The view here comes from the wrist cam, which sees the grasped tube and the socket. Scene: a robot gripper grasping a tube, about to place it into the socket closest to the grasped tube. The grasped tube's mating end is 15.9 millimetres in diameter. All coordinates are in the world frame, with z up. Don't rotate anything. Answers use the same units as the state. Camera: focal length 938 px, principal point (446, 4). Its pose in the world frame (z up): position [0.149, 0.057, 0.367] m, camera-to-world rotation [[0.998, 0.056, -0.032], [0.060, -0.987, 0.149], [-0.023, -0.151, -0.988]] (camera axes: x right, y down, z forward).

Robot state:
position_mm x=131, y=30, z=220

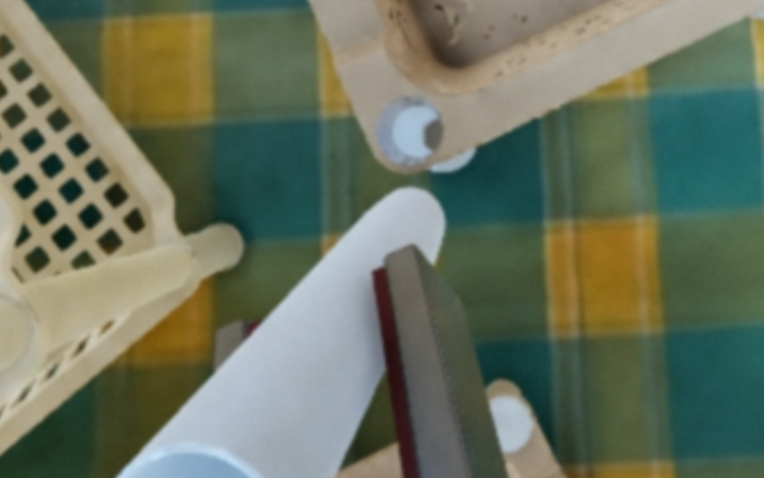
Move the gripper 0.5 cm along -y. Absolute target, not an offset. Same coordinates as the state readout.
x=131, y=25, z=220
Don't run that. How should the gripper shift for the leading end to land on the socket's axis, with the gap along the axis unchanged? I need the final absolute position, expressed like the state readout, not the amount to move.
x=128, y=50, z=220
